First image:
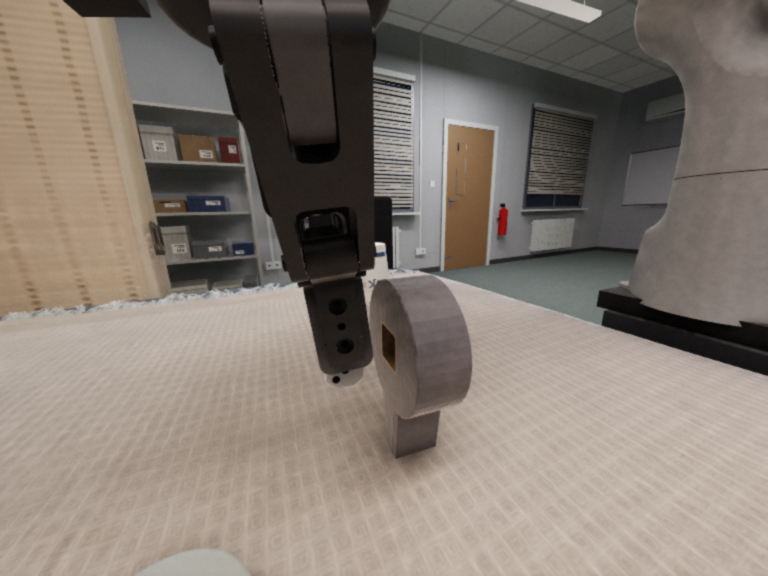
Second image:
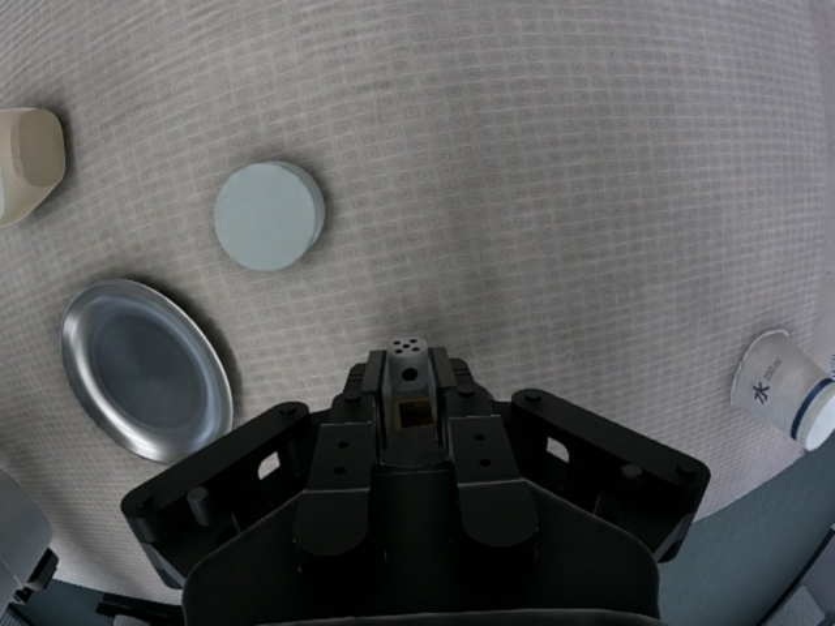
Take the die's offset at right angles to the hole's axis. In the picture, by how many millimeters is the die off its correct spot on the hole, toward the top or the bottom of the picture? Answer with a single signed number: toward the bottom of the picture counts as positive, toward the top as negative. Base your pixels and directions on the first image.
+4 mm
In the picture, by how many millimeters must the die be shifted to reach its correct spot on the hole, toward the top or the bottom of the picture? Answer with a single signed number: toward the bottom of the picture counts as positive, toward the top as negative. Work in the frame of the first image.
-4 mm
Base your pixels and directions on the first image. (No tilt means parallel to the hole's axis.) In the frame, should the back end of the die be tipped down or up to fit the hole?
down
